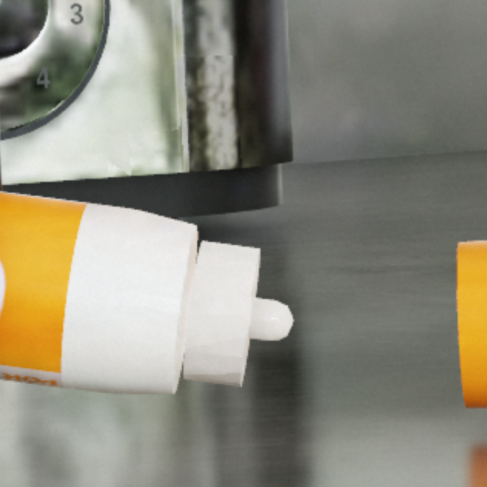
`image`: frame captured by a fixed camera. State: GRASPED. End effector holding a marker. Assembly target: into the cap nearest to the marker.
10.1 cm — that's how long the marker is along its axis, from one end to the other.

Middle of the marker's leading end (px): (292,323)
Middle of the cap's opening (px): (462,324)
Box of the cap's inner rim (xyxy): [457, 250, 467, 399]
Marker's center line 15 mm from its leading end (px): (130,301)
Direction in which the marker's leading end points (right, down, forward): [0.99, 0.13, -0.06]
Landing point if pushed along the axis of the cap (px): (458,316)

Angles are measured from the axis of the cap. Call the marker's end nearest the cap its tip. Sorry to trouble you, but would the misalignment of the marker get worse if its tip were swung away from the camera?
Yes

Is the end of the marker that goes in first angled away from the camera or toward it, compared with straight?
away

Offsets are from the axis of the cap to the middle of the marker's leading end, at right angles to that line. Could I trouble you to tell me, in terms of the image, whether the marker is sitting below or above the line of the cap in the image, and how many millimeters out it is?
Above, 0.7 mm

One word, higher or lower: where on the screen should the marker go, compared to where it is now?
lower

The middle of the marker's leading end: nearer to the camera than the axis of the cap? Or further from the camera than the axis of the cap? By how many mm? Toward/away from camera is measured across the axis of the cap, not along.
Hard to tell from this view: somewhere between 14.0 mm nearer and 2.0 mm nearer. A closer look or another angle would help.

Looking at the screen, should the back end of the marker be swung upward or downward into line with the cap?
downward

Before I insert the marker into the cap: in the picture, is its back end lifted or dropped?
Lifted
